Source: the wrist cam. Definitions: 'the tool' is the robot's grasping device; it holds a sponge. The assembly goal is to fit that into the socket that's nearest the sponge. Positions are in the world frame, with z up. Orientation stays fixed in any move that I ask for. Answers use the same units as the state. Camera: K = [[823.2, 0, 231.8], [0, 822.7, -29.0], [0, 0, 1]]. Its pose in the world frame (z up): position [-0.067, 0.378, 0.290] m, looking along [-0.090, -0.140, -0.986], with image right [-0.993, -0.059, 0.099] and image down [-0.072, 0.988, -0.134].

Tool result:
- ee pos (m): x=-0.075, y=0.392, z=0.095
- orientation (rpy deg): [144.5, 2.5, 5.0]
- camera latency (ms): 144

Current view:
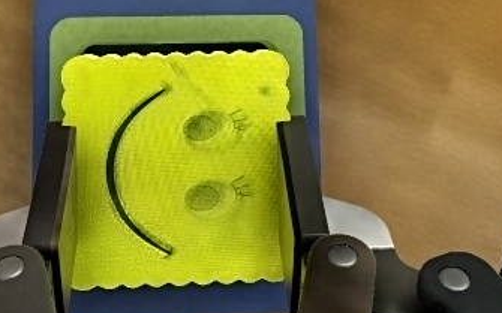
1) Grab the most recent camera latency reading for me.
144 ms

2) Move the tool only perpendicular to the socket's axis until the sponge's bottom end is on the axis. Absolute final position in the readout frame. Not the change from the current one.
x=-0.075, y=0.390, z=0.095
